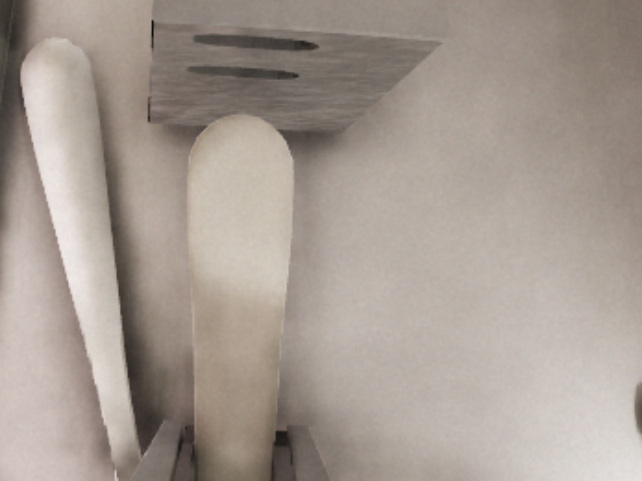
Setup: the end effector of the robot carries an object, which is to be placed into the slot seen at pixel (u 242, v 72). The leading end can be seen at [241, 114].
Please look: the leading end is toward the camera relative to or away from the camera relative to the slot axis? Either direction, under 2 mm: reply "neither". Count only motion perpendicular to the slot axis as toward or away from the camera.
Away

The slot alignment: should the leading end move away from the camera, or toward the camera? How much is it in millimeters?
Toward, 7 mm

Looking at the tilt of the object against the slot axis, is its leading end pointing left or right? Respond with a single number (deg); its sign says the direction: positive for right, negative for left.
-1

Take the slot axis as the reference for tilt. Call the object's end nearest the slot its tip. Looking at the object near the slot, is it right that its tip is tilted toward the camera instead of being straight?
Yes
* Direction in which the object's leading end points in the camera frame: [0.02, -1.00, 0.03]
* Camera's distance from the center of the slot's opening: 16.7 cm
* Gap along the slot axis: 6 mm
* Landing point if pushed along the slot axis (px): [242, 82]
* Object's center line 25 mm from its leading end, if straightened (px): [237, 251]
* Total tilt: 3 deg
